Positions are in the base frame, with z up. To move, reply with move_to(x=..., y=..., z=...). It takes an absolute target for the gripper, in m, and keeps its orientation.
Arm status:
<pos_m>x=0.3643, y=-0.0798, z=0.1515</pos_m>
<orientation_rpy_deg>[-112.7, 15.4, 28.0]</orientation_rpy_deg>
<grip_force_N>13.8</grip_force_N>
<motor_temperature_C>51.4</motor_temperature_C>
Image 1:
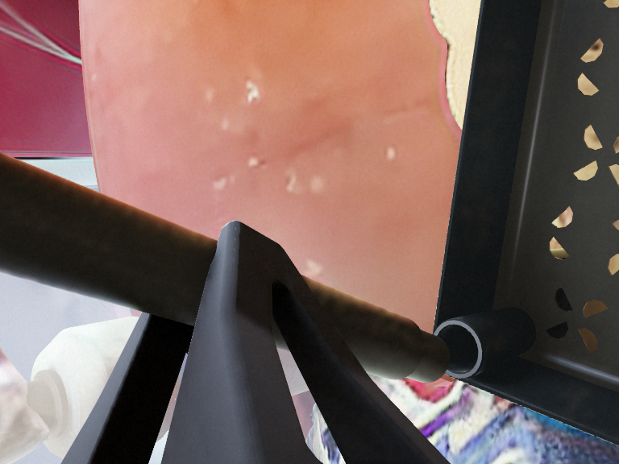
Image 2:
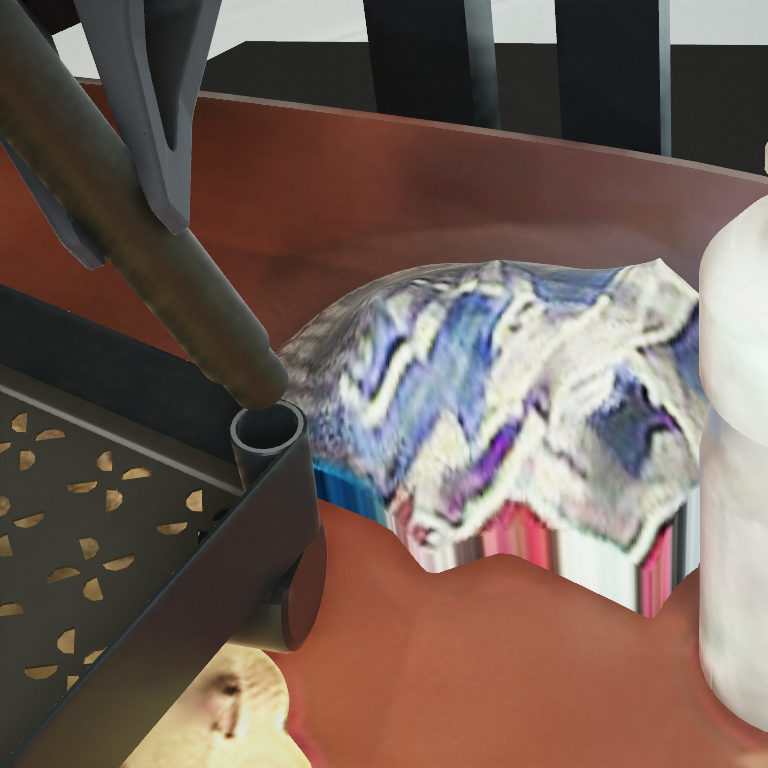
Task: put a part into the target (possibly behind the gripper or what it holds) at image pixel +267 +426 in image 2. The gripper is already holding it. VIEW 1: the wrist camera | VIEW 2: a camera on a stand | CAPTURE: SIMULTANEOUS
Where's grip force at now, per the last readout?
13.8 N
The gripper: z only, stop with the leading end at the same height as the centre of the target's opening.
move_to(x=0.3643, y=-0.0798, z=0.1381)
